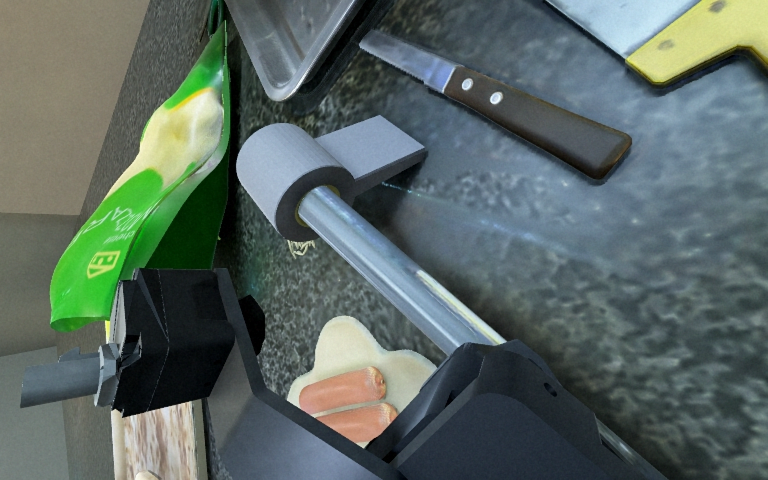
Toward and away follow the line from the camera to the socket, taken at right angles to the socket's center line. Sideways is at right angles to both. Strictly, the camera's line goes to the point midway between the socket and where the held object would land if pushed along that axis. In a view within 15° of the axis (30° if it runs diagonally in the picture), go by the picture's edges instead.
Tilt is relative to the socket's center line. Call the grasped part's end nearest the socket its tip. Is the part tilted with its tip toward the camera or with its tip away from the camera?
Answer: It's tilted 10° with its tip toward the camera.

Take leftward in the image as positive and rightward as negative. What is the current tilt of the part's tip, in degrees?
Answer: 5°

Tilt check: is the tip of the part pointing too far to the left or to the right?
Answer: left

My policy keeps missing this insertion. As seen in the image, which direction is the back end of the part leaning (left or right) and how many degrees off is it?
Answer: Right, 5 degrees

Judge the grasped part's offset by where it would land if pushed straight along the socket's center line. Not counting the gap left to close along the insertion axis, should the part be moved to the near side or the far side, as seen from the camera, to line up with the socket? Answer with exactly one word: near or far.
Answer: far
